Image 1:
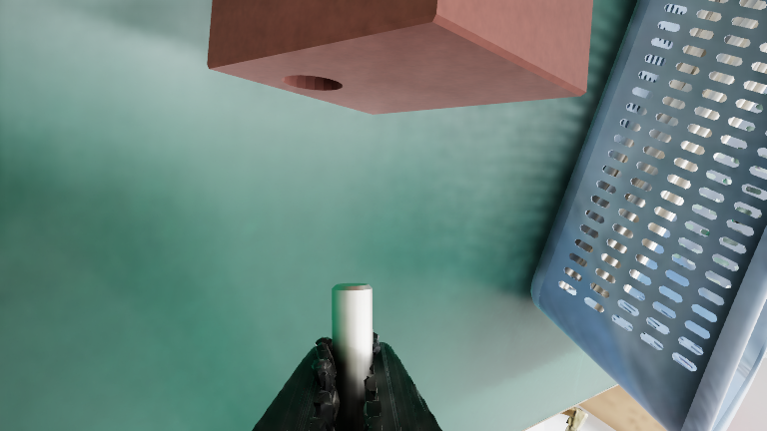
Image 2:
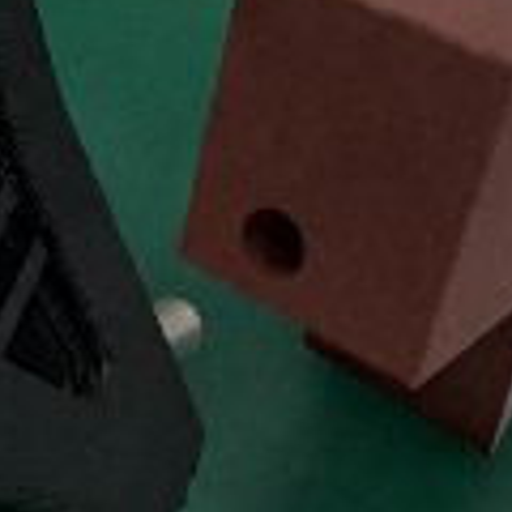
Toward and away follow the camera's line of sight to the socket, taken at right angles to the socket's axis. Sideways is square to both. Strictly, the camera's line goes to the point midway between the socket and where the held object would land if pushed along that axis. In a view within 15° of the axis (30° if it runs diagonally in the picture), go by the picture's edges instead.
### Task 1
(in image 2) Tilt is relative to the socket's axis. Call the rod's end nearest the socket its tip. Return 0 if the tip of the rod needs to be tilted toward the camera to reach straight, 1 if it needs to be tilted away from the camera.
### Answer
0

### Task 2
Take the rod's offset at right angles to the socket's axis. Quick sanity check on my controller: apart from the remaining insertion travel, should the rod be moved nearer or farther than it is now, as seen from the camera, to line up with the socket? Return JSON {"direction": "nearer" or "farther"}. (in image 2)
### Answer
{"direction": "farther"}

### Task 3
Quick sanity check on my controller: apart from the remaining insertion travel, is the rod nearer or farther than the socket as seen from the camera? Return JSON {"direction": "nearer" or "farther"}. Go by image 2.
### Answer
{"direction": "nearer"}

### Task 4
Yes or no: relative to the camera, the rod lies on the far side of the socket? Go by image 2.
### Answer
No
